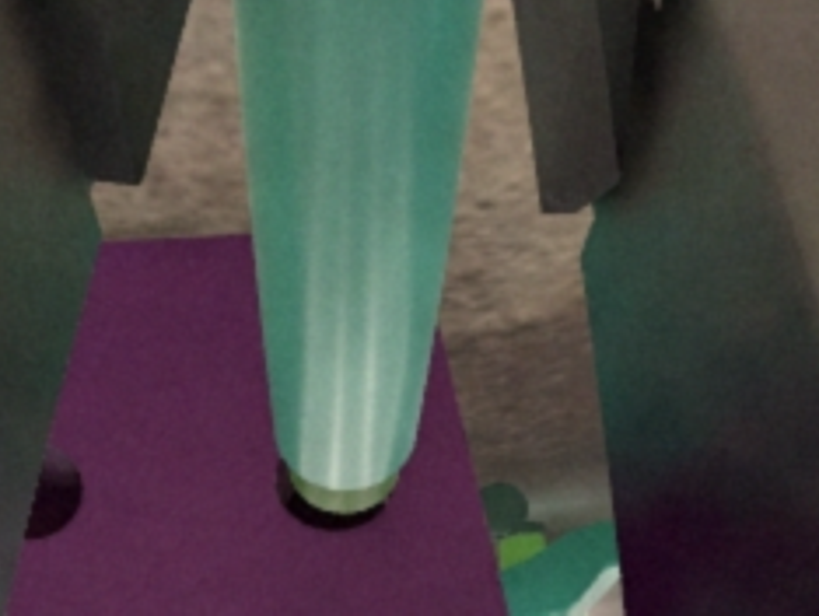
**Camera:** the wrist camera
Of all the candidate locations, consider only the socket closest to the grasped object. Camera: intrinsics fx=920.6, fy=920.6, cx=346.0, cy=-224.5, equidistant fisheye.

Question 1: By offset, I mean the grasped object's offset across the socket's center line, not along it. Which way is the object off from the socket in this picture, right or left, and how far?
Right, 2 mm
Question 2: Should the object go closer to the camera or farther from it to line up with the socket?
Farther
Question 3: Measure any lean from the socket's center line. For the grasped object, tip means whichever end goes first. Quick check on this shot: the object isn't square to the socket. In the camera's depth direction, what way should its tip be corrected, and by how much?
Away from the camera, 2.2°
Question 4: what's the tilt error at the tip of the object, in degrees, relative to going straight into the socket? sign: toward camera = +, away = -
+2.2°
